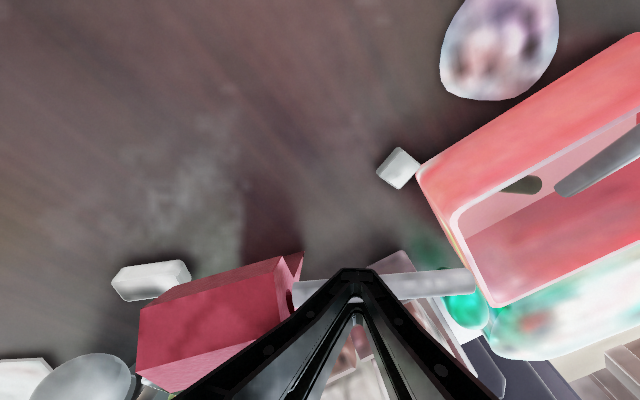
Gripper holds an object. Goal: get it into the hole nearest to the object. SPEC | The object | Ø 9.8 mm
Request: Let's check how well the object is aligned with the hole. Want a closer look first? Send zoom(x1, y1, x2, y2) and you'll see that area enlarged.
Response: zoom(250, 240, 350, 340)
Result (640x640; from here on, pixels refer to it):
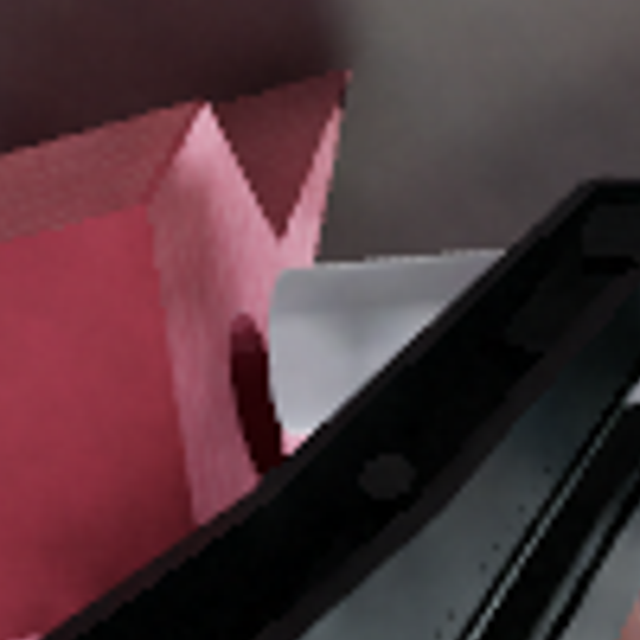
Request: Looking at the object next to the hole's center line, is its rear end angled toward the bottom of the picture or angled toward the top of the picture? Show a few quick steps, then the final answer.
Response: Leading end at [279, 350]
10 mm back along its center line: [436, 337]
If it were straight, that would be at [430, 308]
The difference has a component of 29.9 px toward the bottom of the picture
At about 16.79 px/mm, that's 29.9 / 16.79 = 1.8 mm
Its rear end leans asin(1.8 / 10) = 10° that way, so its leading end points toward the top of the picture
=> down
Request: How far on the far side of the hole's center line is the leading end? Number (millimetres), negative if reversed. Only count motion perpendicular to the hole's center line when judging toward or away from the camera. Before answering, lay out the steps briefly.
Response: Leading end at [279, 350], hole at [257, 399]
Gap along the axis ≈ 2.8 mm
Pushed straight in, it lands at [237, 362]
Its miss has a component of 13.3 px nearer to the camera
Scale that way ≈ 4.04 px/mm
Offset = 13.3 / 4.04 = 3.3 mm
=> -3.3
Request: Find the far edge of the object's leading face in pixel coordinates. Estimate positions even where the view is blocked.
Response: [291, 346]
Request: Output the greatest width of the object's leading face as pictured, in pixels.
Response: 165 px
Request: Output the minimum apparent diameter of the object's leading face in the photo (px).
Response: 24 px
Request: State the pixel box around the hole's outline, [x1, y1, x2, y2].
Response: [229, 308, 285, 493]
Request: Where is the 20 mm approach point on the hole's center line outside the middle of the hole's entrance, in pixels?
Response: [554, 317]
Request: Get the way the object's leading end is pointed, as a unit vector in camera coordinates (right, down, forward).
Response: [-1.00, 0.09, 0.03]
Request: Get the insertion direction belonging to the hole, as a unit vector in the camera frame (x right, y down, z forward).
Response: [-0.96, 0.28, 0.04]
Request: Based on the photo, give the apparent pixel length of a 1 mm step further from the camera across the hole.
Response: 3.9
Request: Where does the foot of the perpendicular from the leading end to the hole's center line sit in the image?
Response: [299, 387]
